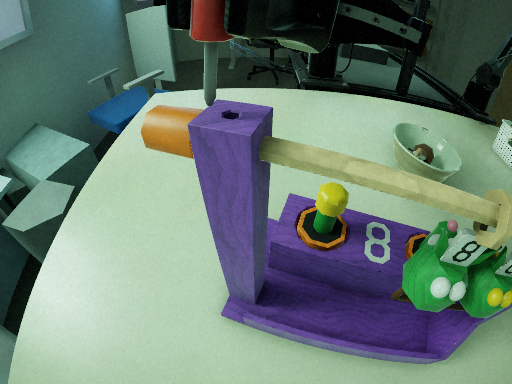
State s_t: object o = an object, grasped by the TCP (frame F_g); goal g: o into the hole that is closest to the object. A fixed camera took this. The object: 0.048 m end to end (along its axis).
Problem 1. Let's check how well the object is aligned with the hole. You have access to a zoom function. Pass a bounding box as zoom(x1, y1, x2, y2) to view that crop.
zoom(150, 20, 290, 160)
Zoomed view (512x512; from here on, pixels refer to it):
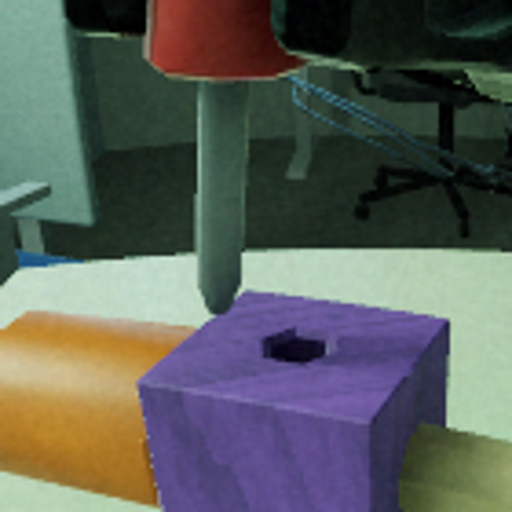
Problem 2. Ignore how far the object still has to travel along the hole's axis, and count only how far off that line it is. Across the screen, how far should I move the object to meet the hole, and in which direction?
7 mm to the right
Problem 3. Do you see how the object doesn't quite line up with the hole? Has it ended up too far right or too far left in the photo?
It's ended up too far left.
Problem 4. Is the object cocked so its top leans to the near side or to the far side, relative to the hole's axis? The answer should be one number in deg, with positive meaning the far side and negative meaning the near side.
-2
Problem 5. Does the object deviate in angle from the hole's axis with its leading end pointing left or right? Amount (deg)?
Left, 7°
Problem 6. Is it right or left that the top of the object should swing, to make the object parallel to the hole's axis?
Left
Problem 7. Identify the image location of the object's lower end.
(218, 311)
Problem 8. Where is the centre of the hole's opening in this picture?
(299, 344)
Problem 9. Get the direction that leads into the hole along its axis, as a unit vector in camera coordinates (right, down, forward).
[0.00, 0.69, 0.72]
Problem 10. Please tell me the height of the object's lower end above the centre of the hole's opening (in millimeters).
4 mm
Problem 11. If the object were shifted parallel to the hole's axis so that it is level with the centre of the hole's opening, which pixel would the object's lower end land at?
(222, 343)
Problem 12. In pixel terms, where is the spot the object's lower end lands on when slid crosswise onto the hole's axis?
(297, 312)
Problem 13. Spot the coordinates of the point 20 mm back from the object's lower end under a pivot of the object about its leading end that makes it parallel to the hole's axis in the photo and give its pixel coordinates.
(197, 112)
